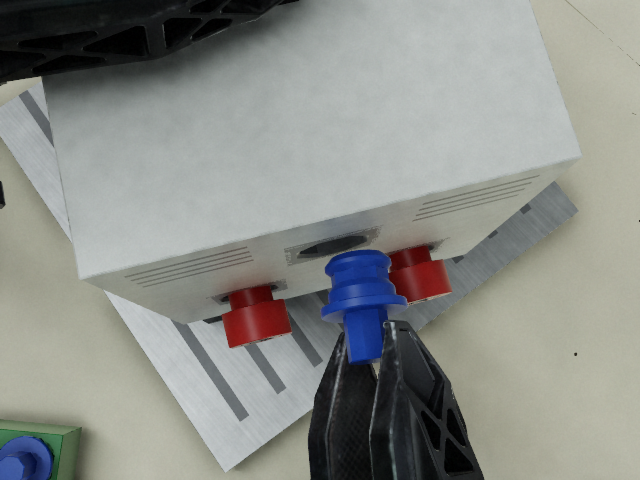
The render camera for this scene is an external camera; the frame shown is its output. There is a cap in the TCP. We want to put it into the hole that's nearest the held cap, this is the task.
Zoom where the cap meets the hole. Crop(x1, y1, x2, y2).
crop(260, 180, 500, 420)
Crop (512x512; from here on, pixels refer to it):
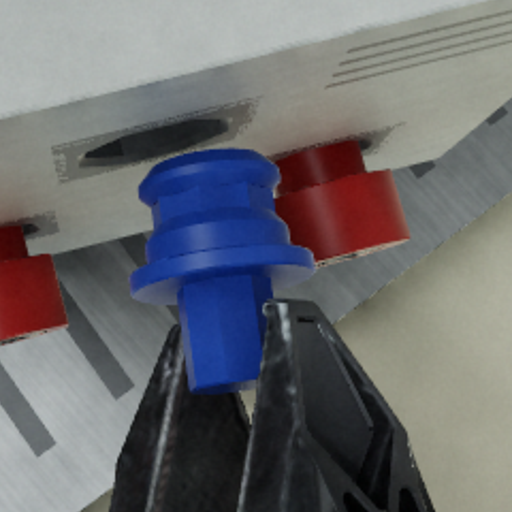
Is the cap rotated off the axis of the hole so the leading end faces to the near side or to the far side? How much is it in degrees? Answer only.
far side, 6 degrees
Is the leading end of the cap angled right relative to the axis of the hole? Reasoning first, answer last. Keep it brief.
Leading end at [206, 165]
20 mm back along its center line: [228, 321]
If it were straight, that would be at [247, 319]
The difference has a component of 19.4 px left
At about 8.13 px/mm, that's 19.4 / 8.13 = 2.4 mm
Its rear end leans asin(2.4 / 20) = 7° that way, so its leading end points right
=> yes
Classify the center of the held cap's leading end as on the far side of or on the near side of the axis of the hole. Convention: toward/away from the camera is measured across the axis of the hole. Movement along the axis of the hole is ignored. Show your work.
Leading end at [206, 165], hole at [153, 141]
Gap along the axis ≈ 6.1 mm
Pushed straight in, it lands at [194, 119]
Its miss has a component of 10.7 px to the near side
Scale that way ≈ 1.39 px/mm
Offset = 10.7 / 1.39 = 7.7 mm
=> near side
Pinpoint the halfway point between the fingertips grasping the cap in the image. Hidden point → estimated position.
[238, 307]
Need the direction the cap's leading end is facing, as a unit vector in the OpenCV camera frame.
[-0.12, -0.95, 0.29]
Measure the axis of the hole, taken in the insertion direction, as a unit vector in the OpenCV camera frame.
[-0.25, -0.95, 0.19]
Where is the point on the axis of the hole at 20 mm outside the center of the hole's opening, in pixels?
[191, 288]
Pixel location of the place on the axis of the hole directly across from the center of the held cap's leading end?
[164, 185]
